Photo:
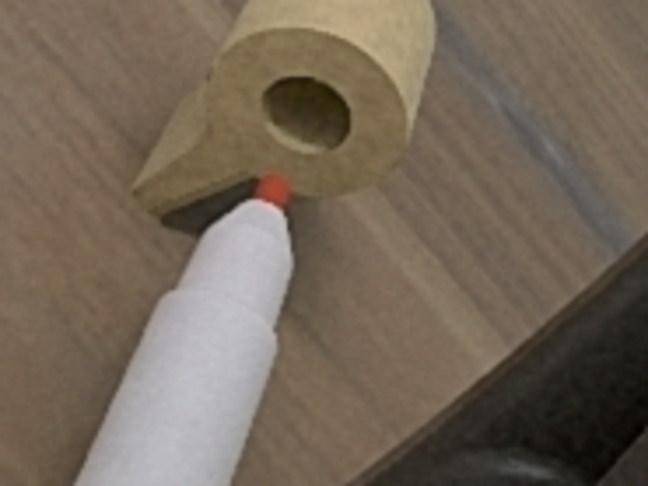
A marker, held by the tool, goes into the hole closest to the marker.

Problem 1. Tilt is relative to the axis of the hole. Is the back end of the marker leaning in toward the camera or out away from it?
away

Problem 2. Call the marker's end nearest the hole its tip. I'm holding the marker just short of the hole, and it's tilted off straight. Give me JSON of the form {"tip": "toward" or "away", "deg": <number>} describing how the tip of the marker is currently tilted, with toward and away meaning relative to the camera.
{"tip": "toward", "deg": 10}

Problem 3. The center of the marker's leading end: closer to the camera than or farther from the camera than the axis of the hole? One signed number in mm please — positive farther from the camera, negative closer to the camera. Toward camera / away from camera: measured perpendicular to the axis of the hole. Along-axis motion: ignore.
2

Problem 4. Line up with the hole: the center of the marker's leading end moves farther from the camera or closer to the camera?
Closer

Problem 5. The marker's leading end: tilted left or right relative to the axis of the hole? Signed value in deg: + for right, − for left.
0

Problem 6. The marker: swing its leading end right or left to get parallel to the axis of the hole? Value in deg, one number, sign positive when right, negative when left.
0
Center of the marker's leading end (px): [280, 174]
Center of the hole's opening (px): [305, 115]
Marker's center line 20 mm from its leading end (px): [235, 284]
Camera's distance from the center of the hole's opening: 18.4 cm
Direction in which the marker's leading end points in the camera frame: [0.28, -0.62, 0.73]
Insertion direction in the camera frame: [0.23, -0.49, 0.84]
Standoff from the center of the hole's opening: 12 mm
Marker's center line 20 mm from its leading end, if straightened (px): [241, 269]
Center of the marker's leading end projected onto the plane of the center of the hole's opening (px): [299, 125]
